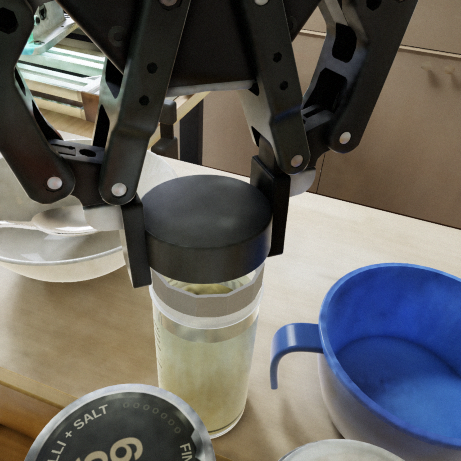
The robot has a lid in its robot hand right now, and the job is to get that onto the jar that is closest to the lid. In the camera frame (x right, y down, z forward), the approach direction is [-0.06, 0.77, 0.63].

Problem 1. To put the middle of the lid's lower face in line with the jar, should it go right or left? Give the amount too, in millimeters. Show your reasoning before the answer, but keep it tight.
Bottom at (205, 239), jar at (207, 255)
Gap along the axis ≈ 6.9 mm
Pushed straight on, it lands at (204, 253)
Its miss has a component of 2.9 px left
Scale that way ≈ 2.52 px/mm
Offset = 2.9 / 2.52 = 1.2 mm
So: right, 1.2 mm
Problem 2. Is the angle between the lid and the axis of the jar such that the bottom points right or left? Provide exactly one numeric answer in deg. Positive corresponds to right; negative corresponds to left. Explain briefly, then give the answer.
Bottom at (205, 239)
10 mm back along its center line: (204, 218)
If it were straight, that would be at (205, 219)
The difference has a component of 1.0 px left
At about 2.66 px/mm, that's 1.0 / 2.66 = 0.4 mm
Its upper end leans asin(0.4 / 10) = 2° that way, so its bottom points right
So: 2
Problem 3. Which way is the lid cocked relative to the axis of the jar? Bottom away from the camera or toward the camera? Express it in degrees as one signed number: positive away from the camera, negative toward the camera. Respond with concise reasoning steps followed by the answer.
Bottom at (205, 239)
10 mm back along its center line: (204, 218)
If it were straight, that would be at (205, 219)
The difference has a component of 1.1 px away from the camera
At about 1.63 px/mm, that's 1.1 / 1.63 = 0.7 mm
Its upper end leans asin(0.7 / 10) = 4° that way, so its bottom points toward the camera
So: -4
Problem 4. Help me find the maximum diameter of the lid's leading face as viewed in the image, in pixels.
132 px
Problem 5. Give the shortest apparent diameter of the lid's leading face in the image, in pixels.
79 px
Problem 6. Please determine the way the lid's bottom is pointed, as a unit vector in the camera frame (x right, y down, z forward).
[-0.02, 0.82, 0.58]
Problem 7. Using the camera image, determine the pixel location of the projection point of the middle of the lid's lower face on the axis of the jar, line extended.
(208, 242)
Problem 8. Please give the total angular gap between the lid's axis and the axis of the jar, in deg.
4°
